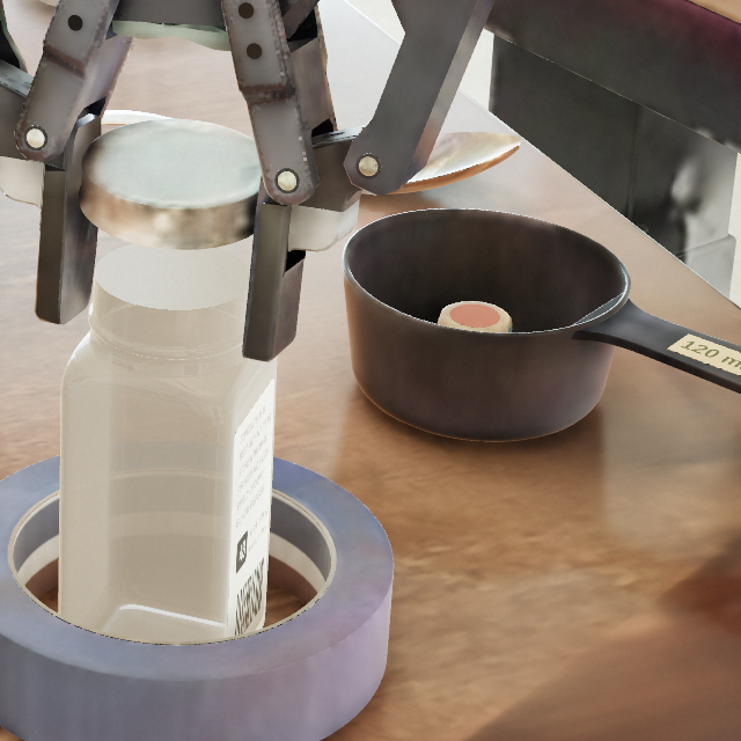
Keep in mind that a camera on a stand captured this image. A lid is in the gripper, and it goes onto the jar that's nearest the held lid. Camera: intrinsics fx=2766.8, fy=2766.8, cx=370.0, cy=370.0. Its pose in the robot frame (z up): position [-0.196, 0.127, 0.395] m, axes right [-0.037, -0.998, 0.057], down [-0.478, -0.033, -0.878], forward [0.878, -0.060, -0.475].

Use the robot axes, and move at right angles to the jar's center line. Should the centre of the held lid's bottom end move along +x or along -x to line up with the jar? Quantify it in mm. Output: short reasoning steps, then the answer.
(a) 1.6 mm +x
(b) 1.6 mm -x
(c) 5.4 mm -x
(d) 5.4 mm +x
Move right ≈ -0.4 mm, along [0.01, -1.00, 0.00]
Move farther from the camera ≈ -5.4 mm, along [1.00, 0.01, 0.00]
x: -0.4 × 0.01 + -5.4 × 1.0 = -5.4 mm
So: c
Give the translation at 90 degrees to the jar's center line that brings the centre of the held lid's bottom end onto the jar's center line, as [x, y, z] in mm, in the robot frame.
[-5.4, 0.4, 0.0]
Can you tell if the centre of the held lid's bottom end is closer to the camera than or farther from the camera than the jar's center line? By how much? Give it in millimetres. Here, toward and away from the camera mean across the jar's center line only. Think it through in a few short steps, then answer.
Bottom at (177, 202), jar at (173, 273)
Gap along the axis ≈ 15.6 mm
Pushed straight on, it lands at (175, 263)
Its miss has a component of 10.3 px farther from the camera
Scale that way ≈ 1.91 px/mm
Offset = 10.3 / 1.91 = 5.4 mm
So: 5.4 mm farther
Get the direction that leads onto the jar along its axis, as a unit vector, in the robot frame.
[0.00, 0.00, -1.00]
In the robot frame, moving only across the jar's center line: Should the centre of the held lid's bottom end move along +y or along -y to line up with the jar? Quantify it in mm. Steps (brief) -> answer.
Move right ≈ -0.4 mm, along [0.01, -1.00, 0.00]
Move farther from the camera ≈ -5.4 mm, along [1.00, 0.01, 0.00]
y: -0.4 × -1.0 + -5.4 × 0.01 = 0.3 mm
So: 0.3 mm +y
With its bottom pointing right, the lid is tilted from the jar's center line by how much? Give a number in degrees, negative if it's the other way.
-1
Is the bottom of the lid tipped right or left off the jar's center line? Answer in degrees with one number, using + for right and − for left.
-1
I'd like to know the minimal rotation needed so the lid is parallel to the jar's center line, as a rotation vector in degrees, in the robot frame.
[-1, 4, 0]
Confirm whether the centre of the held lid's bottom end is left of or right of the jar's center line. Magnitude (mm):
0.4 mm right
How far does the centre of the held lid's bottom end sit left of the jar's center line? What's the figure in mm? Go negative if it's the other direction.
-0.4
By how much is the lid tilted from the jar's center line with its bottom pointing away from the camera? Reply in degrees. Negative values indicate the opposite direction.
4
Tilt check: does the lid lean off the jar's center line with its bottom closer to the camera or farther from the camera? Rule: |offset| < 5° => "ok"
ok
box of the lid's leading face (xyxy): [78, 156, 274, 251]
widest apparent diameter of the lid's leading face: 196 px
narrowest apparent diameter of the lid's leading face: 94 px
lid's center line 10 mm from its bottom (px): (178, 164)
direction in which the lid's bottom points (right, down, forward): [-0.07, 0.84, 0.53]
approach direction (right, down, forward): [-0.06, 0.88, 0.48]
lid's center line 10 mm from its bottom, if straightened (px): (178, 163)
